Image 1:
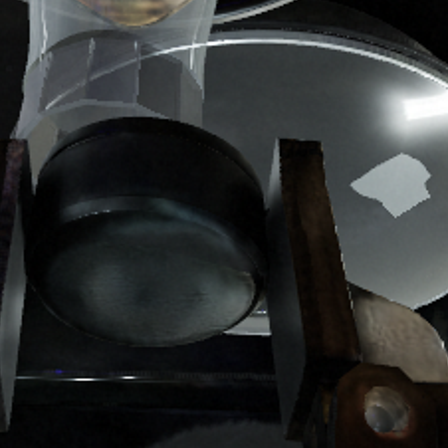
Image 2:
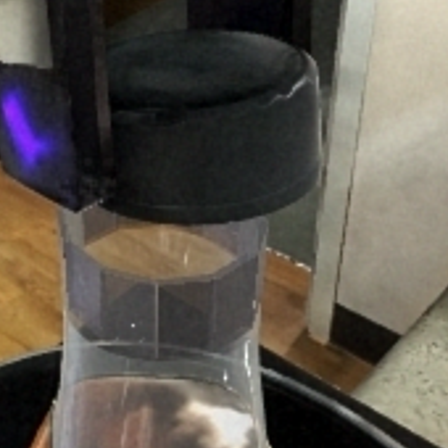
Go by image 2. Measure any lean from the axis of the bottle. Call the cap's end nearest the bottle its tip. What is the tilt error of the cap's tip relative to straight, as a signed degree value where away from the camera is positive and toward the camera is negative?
-6°

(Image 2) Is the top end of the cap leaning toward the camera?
No

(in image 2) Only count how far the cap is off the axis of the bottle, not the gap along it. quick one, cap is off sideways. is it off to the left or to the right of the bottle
to the right

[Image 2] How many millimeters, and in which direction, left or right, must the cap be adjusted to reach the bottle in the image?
5 mm, left

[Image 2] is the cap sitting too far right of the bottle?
yes

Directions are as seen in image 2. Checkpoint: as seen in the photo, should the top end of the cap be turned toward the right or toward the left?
right

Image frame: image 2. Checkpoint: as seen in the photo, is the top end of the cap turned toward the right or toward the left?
left

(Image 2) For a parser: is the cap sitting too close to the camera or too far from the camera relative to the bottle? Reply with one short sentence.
It is too far from the camera.

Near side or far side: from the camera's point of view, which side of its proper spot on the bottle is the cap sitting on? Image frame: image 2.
Far side

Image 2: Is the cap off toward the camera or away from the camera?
away from the camera
